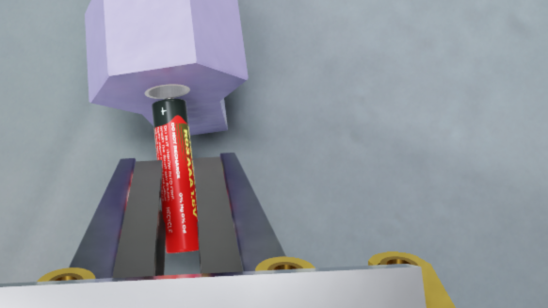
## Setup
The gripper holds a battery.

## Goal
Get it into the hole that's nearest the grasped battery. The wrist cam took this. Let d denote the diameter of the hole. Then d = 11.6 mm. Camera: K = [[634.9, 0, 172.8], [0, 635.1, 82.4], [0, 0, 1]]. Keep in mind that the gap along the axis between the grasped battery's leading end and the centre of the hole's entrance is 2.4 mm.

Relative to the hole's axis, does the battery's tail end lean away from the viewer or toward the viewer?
Away

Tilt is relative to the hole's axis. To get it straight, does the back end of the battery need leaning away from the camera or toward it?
Toward the camera

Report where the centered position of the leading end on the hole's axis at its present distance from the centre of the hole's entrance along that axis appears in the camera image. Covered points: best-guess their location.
(168, 99)

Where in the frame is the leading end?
(168, 99)

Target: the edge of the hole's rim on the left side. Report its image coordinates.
(148, 93)

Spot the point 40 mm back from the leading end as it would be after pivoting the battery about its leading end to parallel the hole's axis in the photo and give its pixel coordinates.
(181, 235)

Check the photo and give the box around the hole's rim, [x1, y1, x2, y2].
[148, 85, 186, 97]

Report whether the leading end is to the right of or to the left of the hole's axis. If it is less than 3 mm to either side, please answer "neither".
neither

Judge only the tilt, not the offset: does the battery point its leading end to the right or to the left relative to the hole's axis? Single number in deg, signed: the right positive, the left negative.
-1

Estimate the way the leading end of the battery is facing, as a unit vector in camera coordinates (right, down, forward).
[-0.10, -0.97, 0.24]

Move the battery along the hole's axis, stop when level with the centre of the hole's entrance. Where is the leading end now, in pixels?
(167, 91)

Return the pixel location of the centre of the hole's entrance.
(167, 91)
